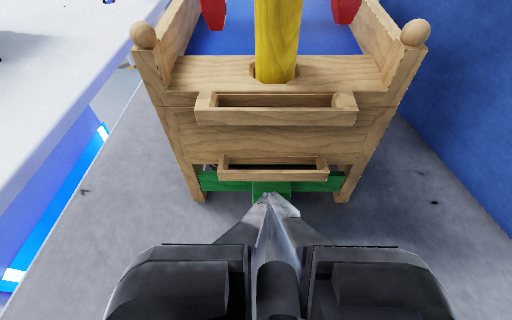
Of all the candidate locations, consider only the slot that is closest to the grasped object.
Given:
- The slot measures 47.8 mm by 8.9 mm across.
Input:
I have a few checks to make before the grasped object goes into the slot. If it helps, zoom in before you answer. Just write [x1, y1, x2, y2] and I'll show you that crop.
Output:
[150, 0, 390, 240]
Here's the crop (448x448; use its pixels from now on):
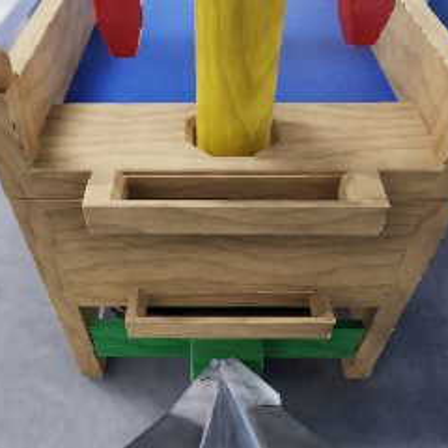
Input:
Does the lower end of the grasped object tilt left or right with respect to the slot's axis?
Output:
right
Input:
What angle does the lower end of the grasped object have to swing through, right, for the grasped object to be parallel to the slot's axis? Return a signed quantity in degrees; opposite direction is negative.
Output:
-2.9
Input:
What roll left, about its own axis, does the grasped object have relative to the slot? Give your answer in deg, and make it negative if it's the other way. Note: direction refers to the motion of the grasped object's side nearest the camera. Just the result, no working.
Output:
-5.0
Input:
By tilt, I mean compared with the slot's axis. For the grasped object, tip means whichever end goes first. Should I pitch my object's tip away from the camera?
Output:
Yes.
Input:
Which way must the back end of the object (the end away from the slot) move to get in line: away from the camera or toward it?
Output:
Toward it
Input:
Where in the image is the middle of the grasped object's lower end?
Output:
(243, 50)
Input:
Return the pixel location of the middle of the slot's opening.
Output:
(234, 183)
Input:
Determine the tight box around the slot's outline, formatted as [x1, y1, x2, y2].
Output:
[114, 169, 357, 199]
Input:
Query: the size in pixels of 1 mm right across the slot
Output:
4.8
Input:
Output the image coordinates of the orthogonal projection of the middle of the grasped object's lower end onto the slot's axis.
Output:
(241, 51)
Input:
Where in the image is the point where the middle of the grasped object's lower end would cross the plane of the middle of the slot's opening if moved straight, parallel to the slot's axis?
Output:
(235, 183)
